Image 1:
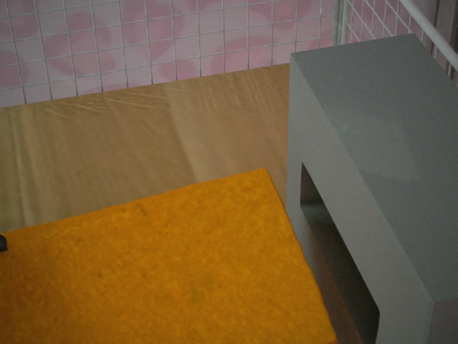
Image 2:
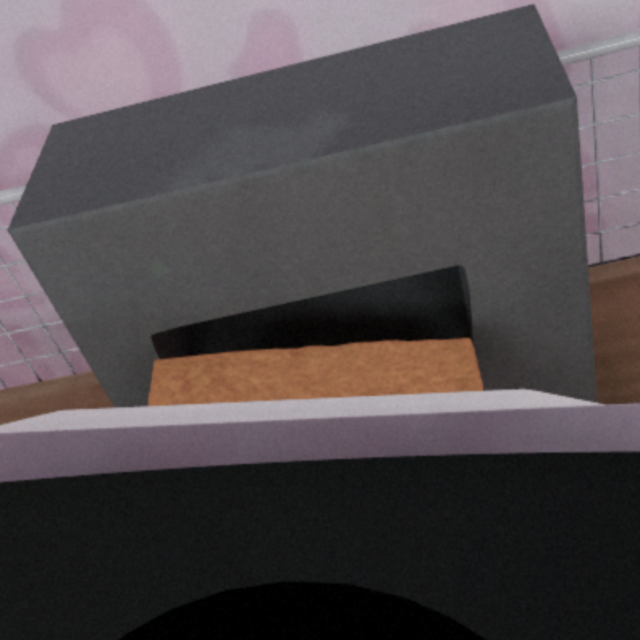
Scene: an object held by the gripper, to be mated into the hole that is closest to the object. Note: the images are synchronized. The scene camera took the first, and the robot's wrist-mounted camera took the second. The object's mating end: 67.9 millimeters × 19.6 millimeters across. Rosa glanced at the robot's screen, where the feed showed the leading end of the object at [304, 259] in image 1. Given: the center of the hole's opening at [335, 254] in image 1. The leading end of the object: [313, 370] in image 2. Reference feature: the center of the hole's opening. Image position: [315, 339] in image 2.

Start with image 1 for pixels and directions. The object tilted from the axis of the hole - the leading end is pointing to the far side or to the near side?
Near side

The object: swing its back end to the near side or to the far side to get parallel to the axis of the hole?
Near side

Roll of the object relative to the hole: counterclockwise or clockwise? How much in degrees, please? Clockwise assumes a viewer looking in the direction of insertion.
12° clockwise

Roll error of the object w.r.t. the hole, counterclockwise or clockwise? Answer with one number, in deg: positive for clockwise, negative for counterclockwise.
+12

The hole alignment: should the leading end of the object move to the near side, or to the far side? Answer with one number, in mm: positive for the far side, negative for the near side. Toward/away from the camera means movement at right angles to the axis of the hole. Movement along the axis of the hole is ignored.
0.0
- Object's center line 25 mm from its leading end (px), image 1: [228, 280]
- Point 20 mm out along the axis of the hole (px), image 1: [275, 266]
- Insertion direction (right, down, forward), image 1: [0.97, -0.18, 0.18]
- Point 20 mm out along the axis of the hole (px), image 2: [315, 401]
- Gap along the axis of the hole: 10.4 mm
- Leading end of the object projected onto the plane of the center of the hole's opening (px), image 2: [313, 338]
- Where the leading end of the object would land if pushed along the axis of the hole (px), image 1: [335, 253]

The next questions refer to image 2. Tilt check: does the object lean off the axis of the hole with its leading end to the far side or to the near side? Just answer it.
Near side
